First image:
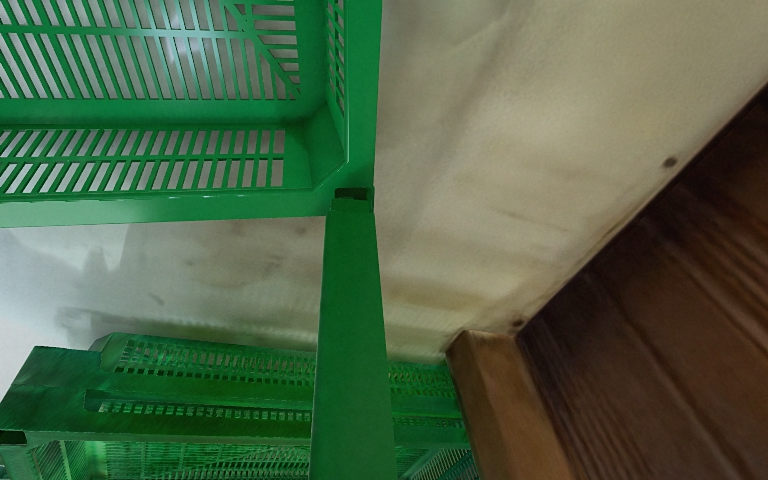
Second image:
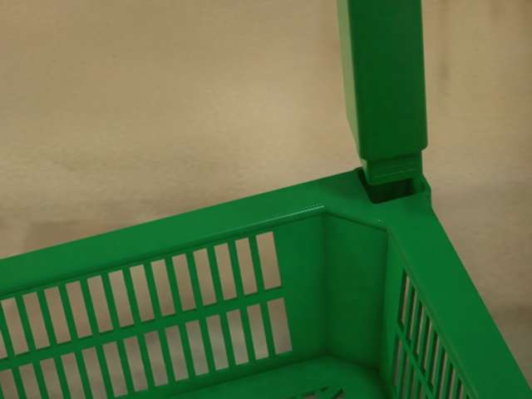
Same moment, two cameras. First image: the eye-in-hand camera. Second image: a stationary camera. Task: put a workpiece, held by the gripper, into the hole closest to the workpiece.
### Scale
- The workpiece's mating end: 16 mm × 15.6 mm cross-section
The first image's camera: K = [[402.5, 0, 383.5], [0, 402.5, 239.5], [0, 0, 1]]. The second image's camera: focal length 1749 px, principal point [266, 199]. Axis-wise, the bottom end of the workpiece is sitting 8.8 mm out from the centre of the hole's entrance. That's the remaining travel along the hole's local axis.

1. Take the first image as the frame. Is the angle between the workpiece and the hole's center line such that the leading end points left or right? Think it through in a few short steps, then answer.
Leading end at [348, 214]
50 mm back along its center line: [348, 303]
If it were straight, that would be at [358, 303]
The difference has a component of 9.8 px left
At about 3.0 px/mm, that's 9.8 / 3.0 = 3.3 mm
Its rear end leans asin(3.3 / 50) = 4° that way, so its leading end points right
Final answer: right

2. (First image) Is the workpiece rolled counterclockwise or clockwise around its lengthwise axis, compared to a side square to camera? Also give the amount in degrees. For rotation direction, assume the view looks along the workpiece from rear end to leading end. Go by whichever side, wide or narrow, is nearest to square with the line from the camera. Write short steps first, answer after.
Across its leading end, its midline runs from [330, 212] to [366, 215]
Square to the camera, that would run from [330, 214] to [366, 214]
So it's rolled about 5° clockwise
Final answer: clockwise, 5°

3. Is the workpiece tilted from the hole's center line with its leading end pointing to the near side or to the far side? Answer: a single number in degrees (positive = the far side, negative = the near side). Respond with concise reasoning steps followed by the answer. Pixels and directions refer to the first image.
If it were straight, the workpiece would be seen about 37° from end-on
It's seen about 36° from end-on
Its rear end leans 37 - 36 = 1° to the near side, so its leading end points to the far side
Final answer: 1

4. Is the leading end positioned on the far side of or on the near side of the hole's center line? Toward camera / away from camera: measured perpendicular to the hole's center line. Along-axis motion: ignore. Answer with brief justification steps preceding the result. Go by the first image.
The first image: leading end at [348, 214], hole at [353, 203]
The second image: leading end at [389, 162], hole at [390, 180]
Let g be the gap along the axis, d the offset away from the first image's camera, and s the offset to the right in the first image
s ≈ -2.7 mm
In the first image it looks 4.4 mm out along the axis: 0.59 g + 0.81 d + 0.01 s = 4.4
In the second image it looks 0.1 mm across the axis (right is positive): 0.93 d - 0.37 s = 0.1
Solving: g = 8.8 mm, d = -1.0 mm
Final answer: near side
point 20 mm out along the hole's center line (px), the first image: [357, 231]
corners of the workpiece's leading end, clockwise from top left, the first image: [331, 197], [368, 200], [364, 229], [329, 227]
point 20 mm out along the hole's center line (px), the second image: [386, 124]
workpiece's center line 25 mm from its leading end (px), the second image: [385, 94]
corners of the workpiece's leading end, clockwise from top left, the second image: [356, 150], [410, 139], [424, 175], [369, 187]
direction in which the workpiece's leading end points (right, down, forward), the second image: [0.10, 0.72, 0.69]
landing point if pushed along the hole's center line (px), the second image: [391, 187]
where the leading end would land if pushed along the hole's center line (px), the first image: [346, 202]

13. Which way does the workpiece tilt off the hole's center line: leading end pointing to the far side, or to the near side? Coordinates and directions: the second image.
far side

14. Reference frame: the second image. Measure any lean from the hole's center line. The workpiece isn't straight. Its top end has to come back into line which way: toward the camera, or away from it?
away

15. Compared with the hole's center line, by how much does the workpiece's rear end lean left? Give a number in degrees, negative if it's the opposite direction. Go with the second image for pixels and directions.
0

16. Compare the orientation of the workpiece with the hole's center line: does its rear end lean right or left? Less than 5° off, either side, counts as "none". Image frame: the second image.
none
